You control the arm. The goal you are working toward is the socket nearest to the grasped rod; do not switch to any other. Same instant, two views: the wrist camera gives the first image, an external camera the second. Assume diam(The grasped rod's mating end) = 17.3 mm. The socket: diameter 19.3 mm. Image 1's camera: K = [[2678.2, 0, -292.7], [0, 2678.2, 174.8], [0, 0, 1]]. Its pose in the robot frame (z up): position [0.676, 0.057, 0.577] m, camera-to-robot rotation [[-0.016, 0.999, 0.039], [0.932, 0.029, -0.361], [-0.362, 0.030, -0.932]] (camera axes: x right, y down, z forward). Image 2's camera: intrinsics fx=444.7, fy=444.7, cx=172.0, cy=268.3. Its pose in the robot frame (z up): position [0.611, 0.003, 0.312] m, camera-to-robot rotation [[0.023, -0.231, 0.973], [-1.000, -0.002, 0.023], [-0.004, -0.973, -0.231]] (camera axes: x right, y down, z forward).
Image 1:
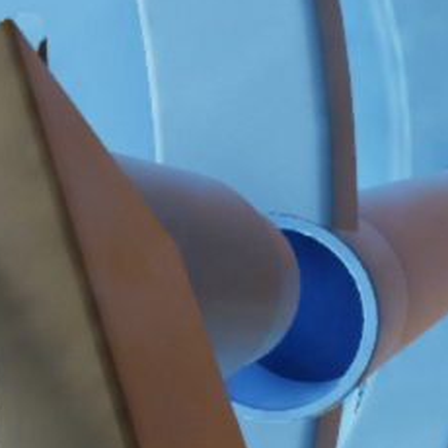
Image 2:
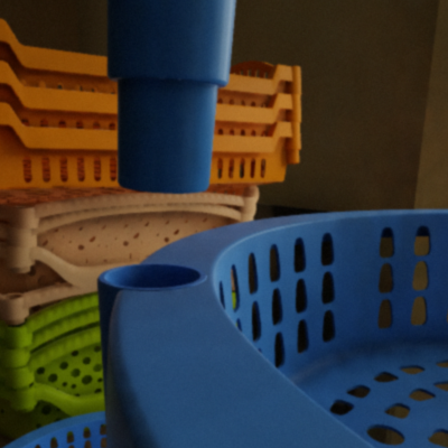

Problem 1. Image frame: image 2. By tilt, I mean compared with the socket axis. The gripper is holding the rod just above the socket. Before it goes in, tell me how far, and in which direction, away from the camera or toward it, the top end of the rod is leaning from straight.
5 degrees, toward the camera
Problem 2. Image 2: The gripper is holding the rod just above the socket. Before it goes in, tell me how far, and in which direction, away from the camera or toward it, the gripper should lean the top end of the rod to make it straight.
5 degrees, away from the camera
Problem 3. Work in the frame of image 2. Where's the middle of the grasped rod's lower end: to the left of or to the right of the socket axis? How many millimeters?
right, 2.3 mm
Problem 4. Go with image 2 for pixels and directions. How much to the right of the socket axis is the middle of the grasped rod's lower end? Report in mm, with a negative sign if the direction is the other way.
2.3
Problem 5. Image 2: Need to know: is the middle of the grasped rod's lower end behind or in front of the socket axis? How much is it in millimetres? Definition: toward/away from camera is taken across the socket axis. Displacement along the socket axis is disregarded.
in front, 4.8 mm
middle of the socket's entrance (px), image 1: (271, 318)
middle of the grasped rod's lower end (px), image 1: (216, 285)
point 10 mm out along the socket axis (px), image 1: (255, 325)
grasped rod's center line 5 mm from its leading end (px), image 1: (204, 284)
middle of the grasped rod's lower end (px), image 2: (163, 186)
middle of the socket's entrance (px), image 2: (152, 275)
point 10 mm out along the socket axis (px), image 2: (152, 227)
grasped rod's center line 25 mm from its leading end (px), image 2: (169, 39)
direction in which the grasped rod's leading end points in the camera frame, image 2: [-0.05, 0.95, 0.31]
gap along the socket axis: 18.4 mm
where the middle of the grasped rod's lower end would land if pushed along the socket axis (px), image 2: (164, 280)
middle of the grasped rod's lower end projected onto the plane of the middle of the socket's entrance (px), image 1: (248, 273)
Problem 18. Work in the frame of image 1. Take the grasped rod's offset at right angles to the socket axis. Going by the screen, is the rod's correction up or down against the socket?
The correction is down on the screen.
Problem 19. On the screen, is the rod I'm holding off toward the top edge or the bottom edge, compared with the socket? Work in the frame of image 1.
top
